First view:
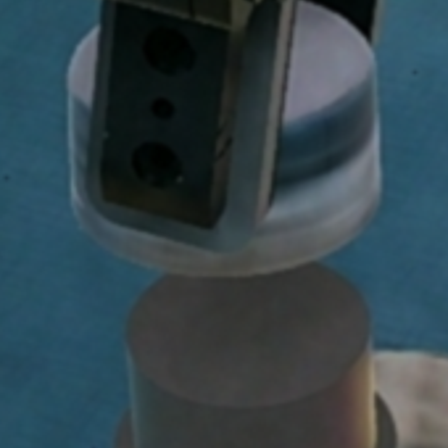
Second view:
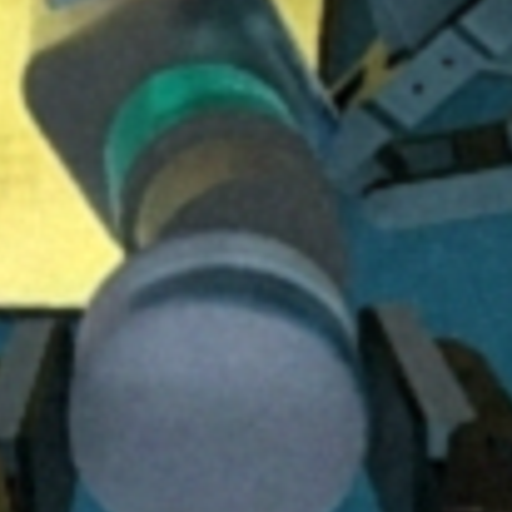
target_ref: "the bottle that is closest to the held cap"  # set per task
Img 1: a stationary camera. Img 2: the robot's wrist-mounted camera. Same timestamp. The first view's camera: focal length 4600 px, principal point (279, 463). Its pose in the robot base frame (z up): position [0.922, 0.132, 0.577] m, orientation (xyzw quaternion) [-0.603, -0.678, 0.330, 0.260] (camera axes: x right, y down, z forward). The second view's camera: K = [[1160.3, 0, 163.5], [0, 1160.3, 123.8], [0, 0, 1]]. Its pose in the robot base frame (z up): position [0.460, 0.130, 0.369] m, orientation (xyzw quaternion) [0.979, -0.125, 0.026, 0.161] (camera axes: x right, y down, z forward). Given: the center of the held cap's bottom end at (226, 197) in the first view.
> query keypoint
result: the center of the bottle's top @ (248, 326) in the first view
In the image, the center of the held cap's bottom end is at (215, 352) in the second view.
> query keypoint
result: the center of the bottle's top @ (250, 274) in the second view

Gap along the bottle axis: 14.3 mm
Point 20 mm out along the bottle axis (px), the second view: (273, 337)
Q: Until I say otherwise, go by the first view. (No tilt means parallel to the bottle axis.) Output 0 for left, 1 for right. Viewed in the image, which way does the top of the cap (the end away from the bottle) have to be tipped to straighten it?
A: 0
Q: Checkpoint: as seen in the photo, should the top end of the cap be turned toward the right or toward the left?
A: left
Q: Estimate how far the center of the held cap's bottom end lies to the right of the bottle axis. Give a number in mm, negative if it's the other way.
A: -1.7
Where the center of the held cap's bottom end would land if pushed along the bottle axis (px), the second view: (202, 306)
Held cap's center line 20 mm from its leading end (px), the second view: (219, 434)
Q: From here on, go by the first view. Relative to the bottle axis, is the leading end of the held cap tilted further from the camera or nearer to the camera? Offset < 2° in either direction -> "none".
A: Nearer
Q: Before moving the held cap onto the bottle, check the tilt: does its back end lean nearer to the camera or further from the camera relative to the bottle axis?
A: Further
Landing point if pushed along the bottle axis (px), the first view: (232, 285)
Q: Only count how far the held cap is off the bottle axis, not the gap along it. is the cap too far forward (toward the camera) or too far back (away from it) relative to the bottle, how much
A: too far back, 8.7 mm
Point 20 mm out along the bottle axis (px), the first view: (240, 202)
